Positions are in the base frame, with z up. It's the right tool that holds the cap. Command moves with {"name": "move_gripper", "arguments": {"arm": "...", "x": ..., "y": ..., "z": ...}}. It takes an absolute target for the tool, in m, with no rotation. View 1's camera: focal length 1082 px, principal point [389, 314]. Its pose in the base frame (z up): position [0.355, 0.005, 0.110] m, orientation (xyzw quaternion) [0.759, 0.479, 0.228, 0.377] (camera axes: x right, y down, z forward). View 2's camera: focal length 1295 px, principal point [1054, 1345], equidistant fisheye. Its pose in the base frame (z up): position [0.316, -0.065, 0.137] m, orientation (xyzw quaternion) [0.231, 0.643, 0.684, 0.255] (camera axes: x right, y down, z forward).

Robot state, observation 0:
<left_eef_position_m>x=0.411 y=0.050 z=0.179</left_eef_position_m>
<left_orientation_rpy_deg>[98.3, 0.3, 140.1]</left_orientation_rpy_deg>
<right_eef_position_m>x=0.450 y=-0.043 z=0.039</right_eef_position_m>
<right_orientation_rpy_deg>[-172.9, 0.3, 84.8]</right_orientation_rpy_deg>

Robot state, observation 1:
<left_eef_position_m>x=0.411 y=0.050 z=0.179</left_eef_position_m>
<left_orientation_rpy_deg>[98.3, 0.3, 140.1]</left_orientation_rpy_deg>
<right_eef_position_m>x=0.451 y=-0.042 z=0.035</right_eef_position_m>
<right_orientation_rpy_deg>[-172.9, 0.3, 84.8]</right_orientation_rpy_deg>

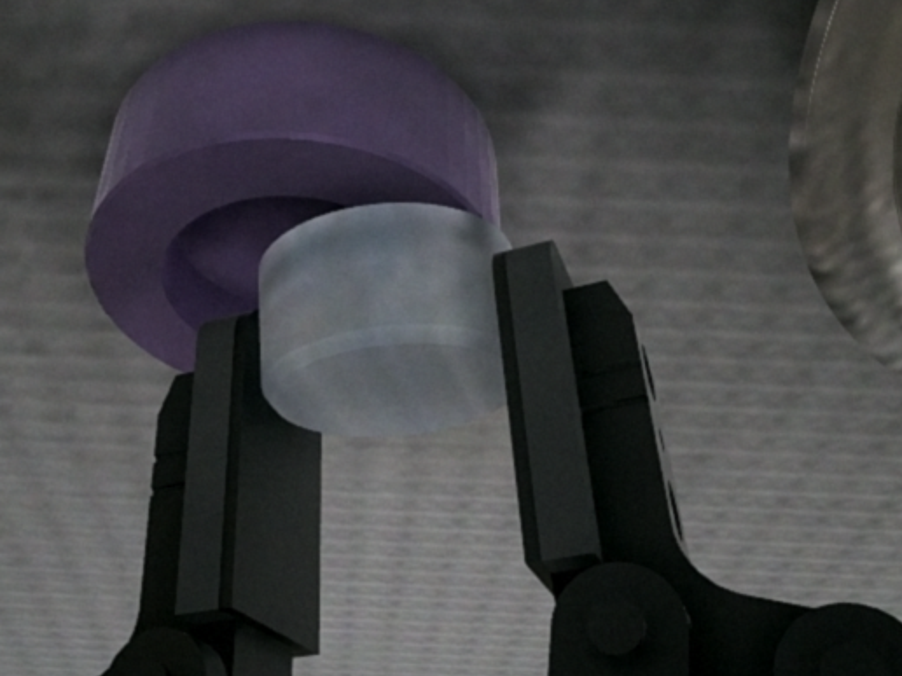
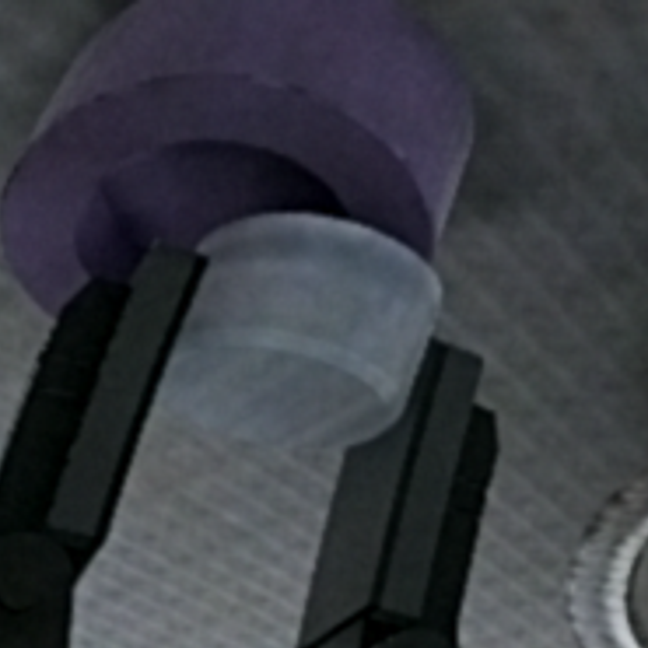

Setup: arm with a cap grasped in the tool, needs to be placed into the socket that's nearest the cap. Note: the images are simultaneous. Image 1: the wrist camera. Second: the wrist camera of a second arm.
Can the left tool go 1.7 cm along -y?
{"name": "move_gripper", "arguments": {"arm": "left", "x": 0.411, "y": 0.033, "z": 0.179}}

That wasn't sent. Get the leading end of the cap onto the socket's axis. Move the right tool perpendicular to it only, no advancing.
{"name": "move_gripper", "arguments": {"arm": "right", "x": 0.453, "y": -0.056, "z": 0.035}}

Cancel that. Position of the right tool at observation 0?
x=0.450 y=-0.043 z=0.039
